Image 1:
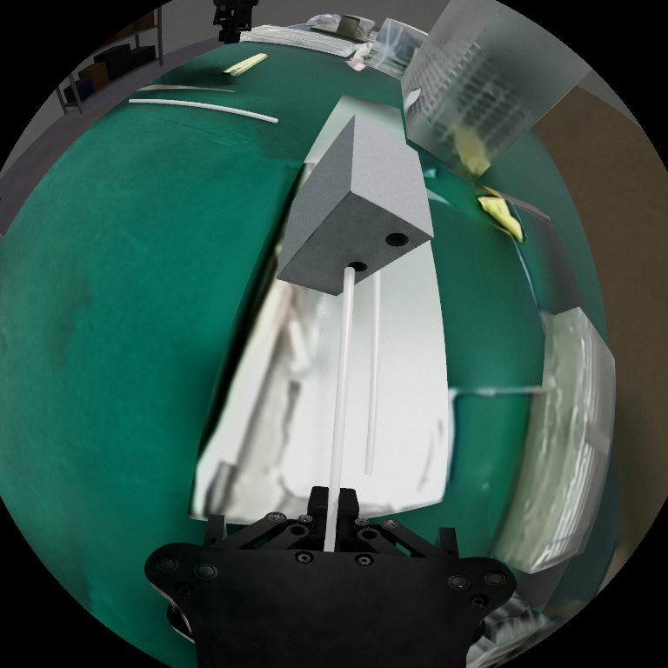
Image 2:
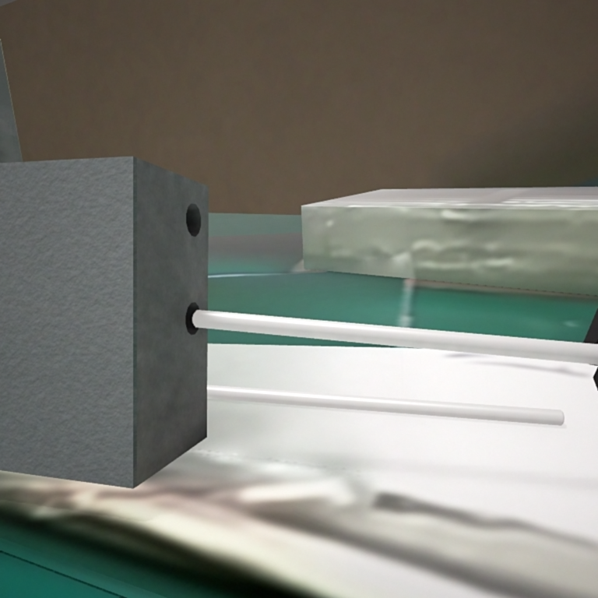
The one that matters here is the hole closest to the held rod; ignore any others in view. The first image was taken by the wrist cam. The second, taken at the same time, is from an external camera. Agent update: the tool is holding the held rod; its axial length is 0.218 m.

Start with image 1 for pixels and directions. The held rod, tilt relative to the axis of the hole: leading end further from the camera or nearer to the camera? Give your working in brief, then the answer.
If it were straight, the held rod would be seen about 60° from end-on
It's seen about 63° from end-on
Its tail end leans 63 - 60 = 3° further from the camera, so its leading end points nearer to the camera
Final answer: nearer
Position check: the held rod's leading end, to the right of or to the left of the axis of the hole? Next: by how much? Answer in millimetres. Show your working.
Leading end at (349, 268), hole at (357, 266)
Gap along the axis ≈ 2.9 mm
Pushed straight in, it lands at (350, 263)
Its miss has a component of 7.9 px to the left
Scale that way ≈ 2.16 px/mm
Offset = 7.9 / 2.16 = 3.7 mm
Final answer: 3.7 mm left
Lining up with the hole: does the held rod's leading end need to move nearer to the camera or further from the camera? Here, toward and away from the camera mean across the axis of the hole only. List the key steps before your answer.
Image 1: leading end at (349, 268), hole at (357, 266)
Image 2: leading end at (195, 318), hole at (193, 318)
Let g be the gap along the axis, d the offset away from image 1's camera, and s the offset to the right in image 1
s ≈ -3.7 mm
In image 1 it looks 1.0 mm out along the axis: 0.86 g + 0.51 d + 0.01 s = 1.0
In image 2 it looks -0.1 mm across the axis (down is positive): 0.79 d - 0.61 s = -0.1
Solving: g = 3.0 mm, d = -3.0 mm
Final answer: further
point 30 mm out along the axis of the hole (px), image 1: (354, 327)
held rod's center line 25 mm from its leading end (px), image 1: (346, 321)
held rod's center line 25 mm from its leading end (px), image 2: (284, 326)
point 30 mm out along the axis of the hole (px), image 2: (296, 322)
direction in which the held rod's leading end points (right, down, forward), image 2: [-0.97, -0.08, 0.22]
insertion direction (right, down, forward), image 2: [-0.97, -0.03, 0.26]
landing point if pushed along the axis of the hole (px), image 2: (185, 318)
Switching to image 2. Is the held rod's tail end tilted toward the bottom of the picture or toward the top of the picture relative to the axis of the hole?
down
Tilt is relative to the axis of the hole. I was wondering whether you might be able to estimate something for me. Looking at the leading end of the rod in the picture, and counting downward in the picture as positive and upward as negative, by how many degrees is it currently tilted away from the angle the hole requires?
-3°
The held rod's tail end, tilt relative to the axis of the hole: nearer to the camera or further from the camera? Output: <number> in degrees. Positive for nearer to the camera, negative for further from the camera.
-2
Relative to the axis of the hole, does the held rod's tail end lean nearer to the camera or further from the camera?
further
